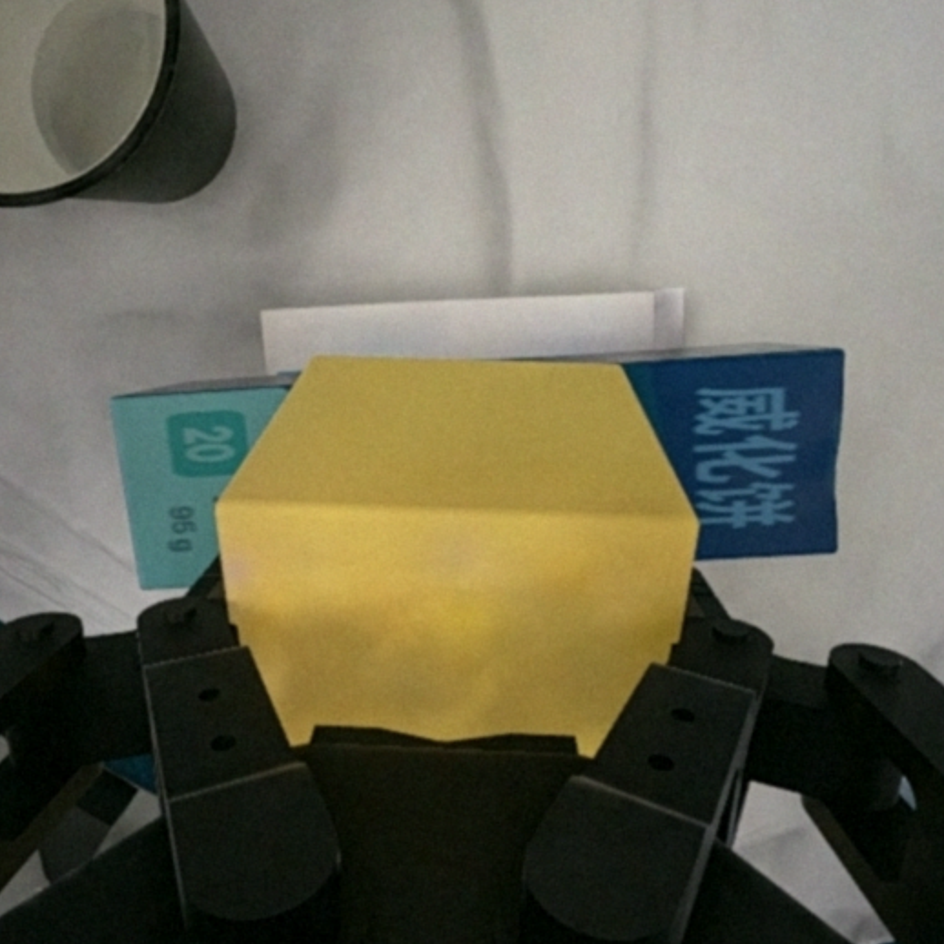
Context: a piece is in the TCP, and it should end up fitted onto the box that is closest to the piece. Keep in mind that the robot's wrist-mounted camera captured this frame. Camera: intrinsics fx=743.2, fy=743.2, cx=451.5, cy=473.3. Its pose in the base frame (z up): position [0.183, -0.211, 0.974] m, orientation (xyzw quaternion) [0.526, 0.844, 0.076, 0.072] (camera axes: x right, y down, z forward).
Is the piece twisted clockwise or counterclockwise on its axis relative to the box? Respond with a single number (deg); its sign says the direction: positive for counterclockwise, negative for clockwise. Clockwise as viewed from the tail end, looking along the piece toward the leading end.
-5.7

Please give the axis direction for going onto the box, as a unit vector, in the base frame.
[0.00, 0.00, -1.00]

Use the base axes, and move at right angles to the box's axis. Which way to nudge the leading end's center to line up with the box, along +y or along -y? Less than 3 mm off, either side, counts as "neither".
neither

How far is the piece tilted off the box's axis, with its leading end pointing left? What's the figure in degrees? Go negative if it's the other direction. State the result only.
0.3

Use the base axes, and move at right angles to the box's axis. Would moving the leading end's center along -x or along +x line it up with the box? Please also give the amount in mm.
3.4 mm -x

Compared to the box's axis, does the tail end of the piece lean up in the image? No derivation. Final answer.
No

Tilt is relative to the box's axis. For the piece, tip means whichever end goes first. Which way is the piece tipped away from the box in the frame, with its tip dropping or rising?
rising

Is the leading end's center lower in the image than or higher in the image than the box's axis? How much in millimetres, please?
2.4 mm lower

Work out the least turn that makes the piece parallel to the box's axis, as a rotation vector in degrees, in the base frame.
[7, -13, 0]

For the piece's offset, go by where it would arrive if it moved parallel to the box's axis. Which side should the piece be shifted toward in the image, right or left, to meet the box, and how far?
Right, 3.0 mm

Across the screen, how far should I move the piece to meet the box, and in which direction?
3.0 mm to the right

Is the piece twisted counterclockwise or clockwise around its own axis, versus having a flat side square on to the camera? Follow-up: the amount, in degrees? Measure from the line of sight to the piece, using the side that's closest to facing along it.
1.0° counterclockwise
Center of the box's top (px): (473, 476)
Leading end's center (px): (461, 494)
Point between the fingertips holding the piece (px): (457, 572)
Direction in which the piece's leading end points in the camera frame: [0.03, -0.44, 0.90]

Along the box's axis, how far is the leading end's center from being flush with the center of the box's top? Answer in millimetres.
Unclear when looking along the axis: roughly 4 to 24 mm. A side view would settle it.
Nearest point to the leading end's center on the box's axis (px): (473, 485)
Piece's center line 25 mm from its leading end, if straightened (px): (457, 521)
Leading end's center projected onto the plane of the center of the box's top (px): (462, 485)
